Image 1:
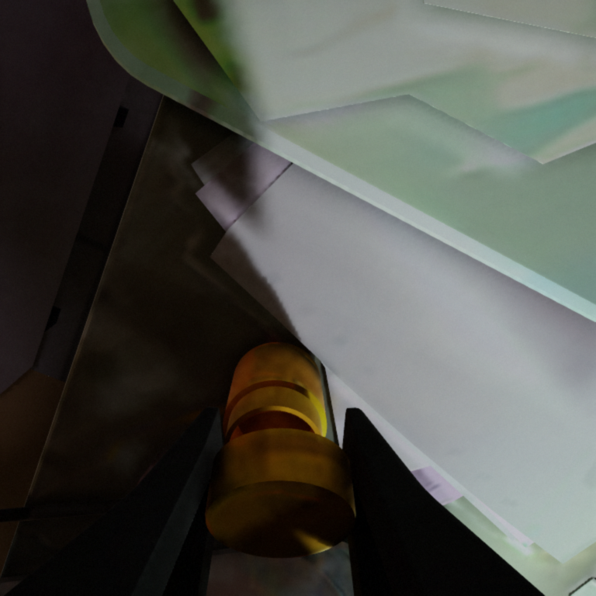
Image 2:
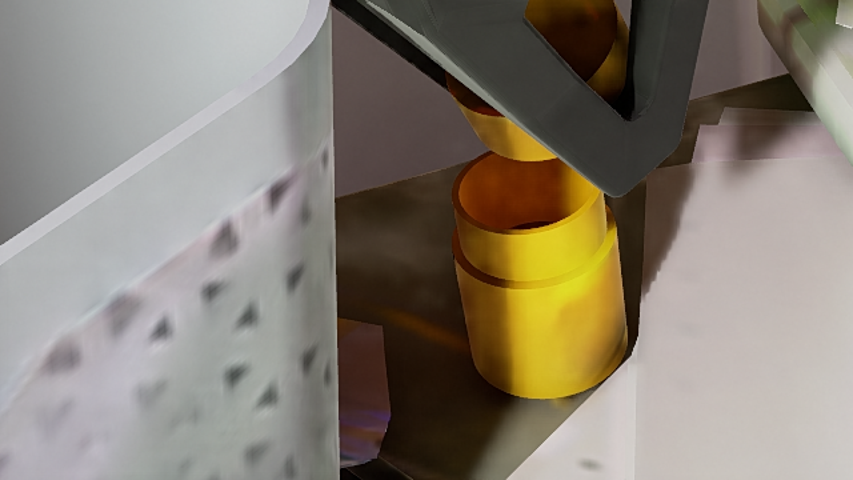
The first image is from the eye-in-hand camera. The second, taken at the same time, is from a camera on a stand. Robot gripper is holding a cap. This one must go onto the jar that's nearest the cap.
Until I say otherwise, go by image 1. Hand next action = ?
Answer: Tilt the cap's tail end 20 degrees towards the camera, pivoting on its leading end. Shift the cap 2 mm left and 7 mm away from the camera. Then guide it straight on.
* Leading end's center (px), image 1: [281, 471]
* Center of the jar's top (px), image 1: [273, 450]
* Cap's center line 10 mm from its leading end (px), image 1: [280, 518]
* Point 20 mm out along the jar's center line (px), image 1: [271, 509]
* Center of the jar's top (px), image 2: [526, 186]
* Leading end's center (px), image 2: [554, 87]
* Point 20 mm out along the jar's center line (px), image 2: [511, 85]
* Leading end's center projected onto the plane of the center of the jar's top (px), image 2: [565, 172]
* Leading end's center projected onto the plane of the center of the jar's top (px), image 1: [282, 426]
